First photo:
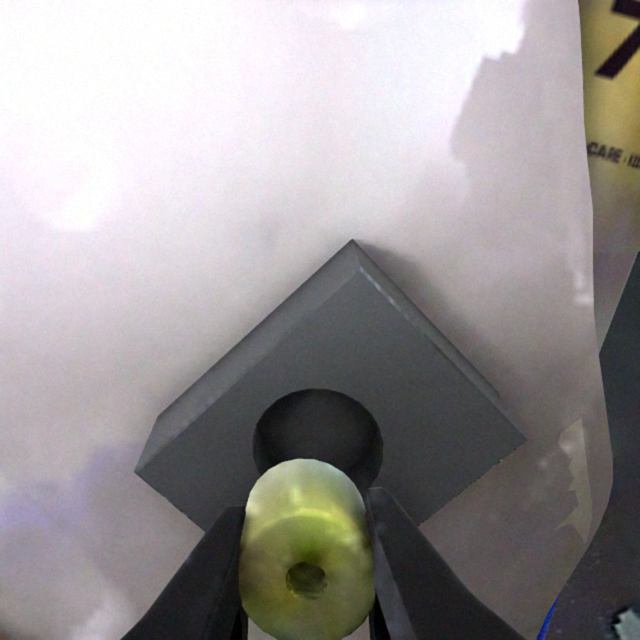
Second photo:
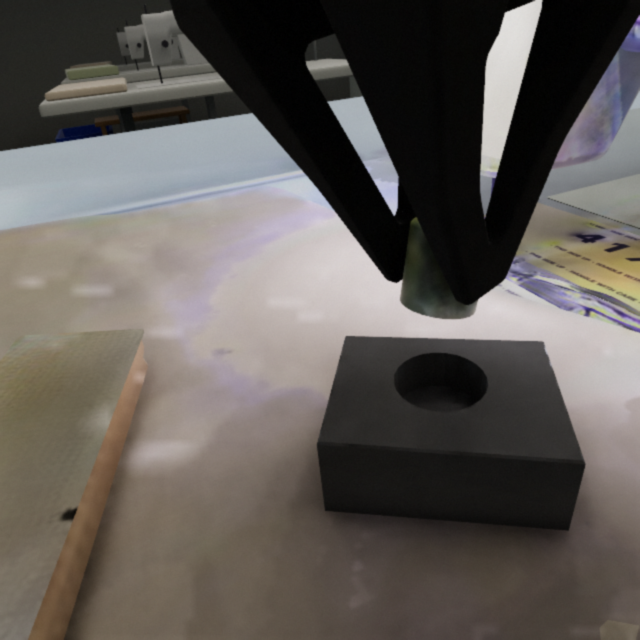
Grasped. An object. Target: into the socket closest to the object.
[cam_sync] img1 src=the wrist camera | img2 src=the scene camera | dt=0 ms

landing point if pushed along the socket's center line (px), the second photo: (434,375)

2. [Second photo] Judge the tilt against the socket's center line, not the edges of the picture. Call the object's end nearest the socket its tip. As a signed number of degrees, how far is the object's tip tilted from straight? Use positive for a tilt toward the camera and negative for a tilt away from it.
+9.1°

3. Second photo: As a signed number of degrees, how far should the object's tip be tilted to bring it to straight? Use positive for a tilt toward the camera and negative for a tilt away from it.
-9.1°
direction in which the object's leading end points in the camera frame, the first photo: [-0.02, -0.12, 0.99]
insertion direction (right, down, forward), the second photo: [0.09, 0.86, 0.51]
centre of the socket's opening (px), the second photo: (439,379)

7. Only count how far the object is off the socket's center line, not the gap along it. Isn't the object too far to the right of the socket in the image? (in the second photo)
No

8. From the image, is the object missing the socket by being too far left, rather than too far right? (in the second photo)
Yes
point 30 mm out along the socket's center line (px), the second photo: (444,283)
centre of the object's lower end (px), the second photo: (437,303)
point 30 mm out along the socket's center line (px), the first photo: (321,545)
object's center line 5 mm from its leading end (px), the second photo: (440,285)
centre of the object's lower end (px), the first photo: (306,517)
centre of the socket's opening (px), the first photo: (318,449)

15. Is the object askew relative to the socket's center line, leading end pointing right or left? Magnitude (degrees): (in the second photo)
7.9° left
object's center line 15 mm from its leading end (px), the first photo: (306,558)

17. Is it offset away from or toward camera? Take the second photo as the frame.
Away

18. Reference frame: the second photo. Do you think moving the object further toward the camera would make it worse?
No
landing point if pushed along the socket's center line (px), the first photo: (306,448)
